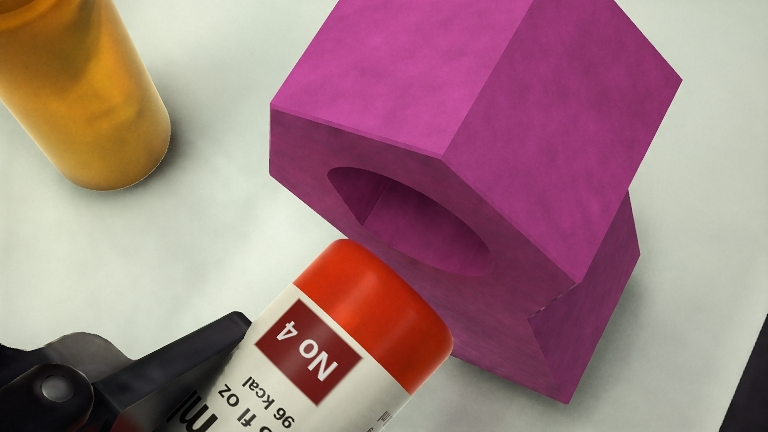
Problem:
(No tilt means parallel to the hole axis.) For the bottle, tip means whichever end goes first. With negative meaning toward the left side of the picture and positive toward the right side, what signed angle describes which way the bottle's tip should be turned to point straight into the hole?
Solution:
-13.1°

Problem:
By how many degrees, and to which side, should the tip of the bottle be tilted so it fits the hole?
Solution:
13.1° to the left

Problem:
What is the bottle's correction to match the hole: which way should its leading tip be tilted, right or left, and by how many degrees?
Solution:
Left, 13.1 degrees

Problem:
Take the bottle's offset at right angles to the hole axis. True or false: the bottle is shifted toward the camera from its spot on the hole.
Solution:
False

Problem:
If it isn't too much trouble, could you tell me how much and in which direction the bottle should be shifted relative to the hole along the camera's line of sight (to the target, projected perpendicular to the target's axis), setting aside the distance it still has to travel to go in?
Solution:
8.6 mm toward the camera

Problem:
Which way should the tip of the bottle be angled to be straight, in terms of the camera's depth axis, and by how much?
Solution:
Away from the camera, 8.8°

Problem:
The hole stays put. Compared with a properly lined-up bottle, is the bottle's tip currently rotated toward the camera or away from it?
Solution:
The tip is rotated 8.8° toward the camera.

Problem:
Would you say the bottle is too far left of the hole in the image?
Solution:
No

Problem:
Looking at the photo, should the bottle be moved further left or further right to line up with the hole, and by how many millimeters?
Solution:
Further left, 5.1 mm

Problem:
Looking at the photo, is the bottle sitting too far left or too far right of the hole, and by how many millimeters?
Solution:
Too far right, 5.1 mm
